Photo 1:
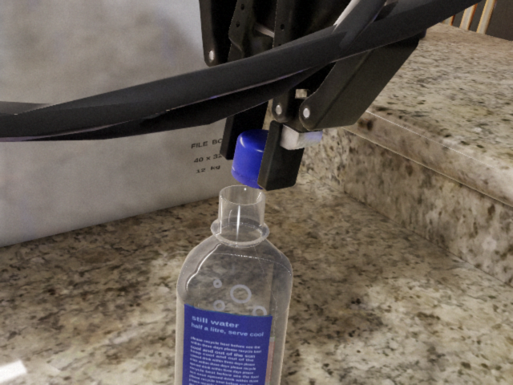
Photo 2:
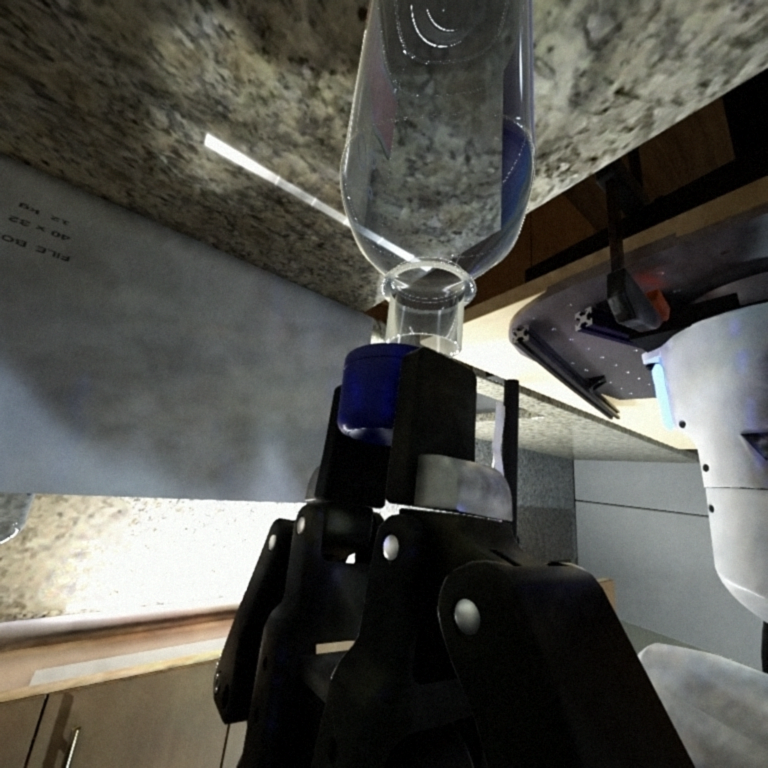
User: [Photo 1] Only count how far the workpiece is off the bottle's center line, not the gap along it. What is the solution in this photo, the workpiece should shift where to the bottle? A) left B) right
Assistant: A
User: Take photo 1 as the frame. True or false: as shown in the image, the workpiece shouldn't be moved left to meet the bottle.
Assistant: False
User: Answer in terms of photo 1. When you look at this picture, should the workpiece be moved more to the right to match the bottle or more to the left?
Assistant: left
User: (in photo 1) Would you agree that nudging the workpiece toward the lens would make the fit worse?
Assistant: No
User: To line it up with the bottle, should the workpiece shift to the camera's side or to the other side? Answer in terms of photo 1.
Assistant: the camera's side
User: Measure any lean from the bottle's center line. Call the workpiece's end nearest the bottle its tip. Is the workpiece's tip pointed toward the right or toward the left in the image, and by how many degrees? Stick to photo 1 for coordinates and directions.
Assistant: Toward the left, 5°
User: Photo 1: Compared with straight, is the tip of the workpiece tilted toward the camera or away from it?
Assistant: The tip is tilted 2° away from the camera.
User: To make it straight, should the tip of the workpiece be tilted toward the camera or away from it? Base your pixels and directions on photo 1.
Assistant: The tip should be tilted 2° toward the camera.
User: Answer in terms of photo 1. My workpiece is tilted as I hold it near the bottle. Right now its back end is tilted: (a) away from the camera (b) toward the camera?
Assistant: b
